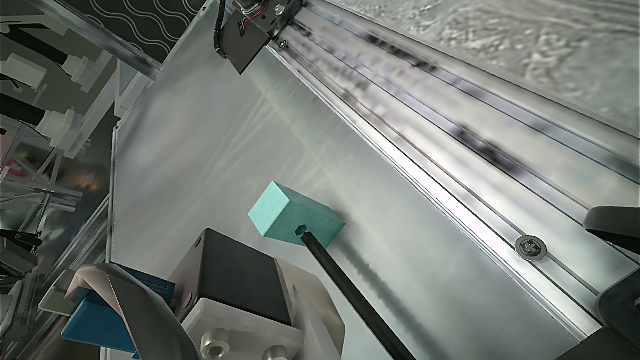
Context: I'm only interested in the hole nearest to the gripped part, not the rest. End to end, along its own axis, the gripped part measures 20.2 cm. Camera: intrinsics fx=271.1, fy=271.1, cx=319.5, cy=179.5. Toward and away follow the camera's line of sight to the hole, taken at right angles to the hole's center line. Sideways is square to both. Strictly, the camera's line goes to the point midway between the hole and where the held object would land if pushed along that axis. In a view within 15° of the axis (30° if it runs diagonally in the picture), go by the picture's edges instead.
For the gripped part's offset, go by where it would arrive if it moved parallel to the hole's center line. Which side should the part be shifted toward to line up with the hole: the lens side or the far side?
the lens side

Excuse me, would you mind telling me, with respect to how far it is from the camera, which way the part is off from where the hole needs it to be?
Too far from the camera

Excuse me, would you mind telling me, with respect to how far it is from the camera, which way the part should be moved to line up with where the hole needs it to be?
Nearer the camera
